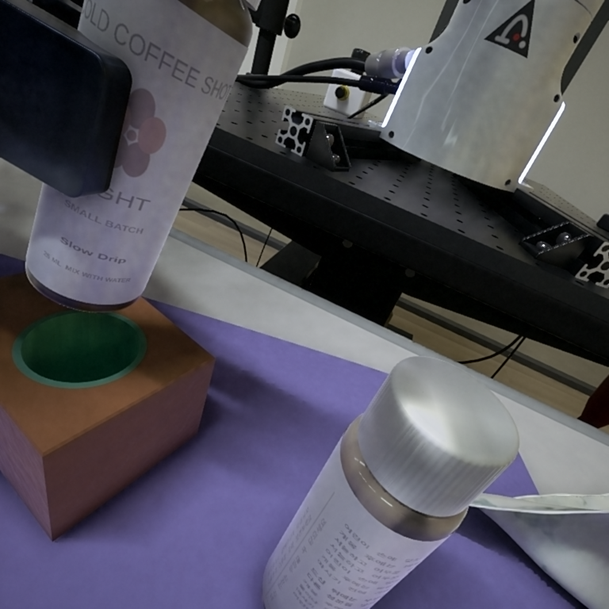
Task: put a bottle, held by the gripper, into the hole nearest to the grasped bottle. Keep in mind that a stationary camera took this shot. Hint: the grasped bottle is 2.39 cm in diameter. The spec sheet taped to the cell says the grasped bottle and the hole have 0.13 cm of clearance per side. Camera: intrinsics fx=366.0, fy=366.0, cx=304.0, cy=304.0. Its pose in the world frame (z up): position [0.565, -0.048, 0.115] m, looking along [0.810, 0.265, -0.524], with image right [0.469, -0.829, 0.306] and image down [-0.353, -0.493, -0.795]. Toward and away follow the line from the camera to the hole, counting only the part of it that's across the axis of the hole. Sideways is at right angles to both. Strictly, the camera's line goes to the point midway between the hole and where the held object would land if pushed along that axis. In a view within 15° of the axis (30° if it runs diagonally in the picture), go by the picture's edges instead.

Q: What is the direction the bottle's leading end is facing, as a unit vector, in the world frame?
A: [-0.14, 0.19, -0.97]
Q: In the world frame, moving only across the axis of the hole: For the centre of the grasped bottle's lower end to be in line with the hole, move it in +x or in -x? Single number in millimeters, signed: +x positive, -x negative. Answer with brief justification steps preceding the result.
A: Move right ≈ -0.6 mm, along [0.82, -0.57, 0.00]
Move away from the camera ≈ 0.3 mm, along [0.57, 0.82, 0.00]
x: -0.6 × 0.82 + 0.3 × 0.57 = -0.3 mm
So: -0.3
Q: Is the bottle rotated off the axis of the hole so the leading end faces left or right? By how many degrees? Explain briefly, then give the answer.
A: Leading end at [87, 281]
50 mm back along its center line: [161, 59]
If it were straight, that would be at [85, 22]
The difference has a component of 78.4 px right
At about 7.06 px/mm, that's 78.4 / 7.06 = 11.1 mm
Its tail end leans asin(11.1 / 50) = 13° that way, so its leading end points left
So: Left, 13°
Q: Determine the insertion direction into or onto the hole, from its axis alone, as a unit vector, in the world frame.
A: [0.00, 0.00, -1.00]
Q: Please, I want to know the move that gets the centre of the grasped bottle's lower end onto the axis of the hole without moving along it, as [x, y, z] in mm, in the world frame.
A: [-0.3, 0.6, 0.0]
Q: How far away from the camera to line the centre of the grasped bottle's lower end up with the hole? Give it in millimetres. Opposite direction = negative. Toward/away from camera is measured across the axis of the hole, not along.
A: 0.3
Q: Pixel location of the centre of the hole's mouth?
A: [84, 344]
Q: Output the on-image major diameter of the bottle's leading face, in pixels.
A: 118 px
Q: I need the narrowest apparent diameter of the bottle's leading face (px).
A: 62 px
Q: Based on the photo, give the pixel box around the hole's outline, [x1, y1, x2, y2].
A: [21, 312, 140, 382]
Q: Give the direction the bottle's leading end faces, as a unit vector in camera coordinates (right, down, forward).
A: [-0.52, 0.73, 0.45]
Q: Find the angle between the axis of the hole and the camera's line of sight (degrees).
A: 47°
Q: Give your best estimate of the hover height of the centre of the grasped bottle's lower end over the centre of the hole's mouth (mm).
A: 20.0 mm
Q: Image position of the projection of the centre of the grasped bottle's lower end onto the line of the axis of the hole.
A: [84, 280]
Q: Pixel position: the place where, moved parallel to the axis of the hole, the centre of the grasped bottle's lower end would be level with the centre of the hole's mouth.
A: [87, 344]
